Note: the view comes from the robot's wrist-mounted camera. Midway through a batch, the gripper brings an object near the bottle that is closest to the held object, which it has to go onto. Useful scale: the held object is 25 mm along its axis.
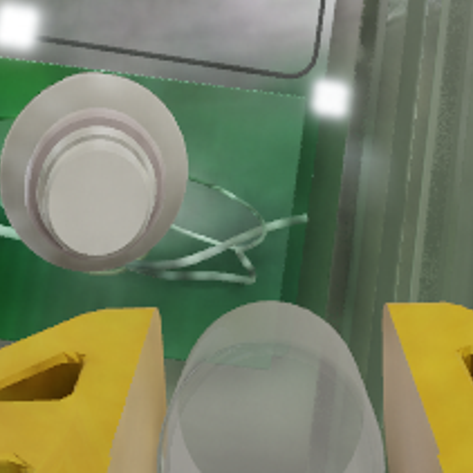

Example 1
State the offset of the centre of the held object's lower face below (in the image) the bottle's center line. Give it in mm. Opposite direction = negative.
+13.7
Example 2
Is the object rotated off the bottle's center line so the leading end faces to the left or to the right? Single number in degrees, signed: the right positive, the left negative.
+8
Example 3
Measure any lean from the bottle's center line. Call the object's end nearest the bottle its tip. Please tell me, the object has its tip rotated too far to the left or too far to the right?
Too far to the right.
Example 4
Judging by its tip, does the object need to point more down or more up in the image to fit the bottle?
up
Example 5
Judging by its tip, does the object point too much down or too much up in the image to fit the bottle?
down
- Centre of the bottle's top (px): (97, 202)
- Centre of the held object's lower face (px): (270, 402)
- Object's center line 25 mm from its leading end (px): (270, 466)
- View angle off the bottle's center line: 5 degrees
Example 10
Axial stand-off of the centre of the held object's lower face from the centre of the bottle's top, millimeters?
Hard to tell when looking along the axis: about 28 to 44 mm. A look from the side would help.
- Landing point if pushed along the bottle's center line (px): (231, 327)
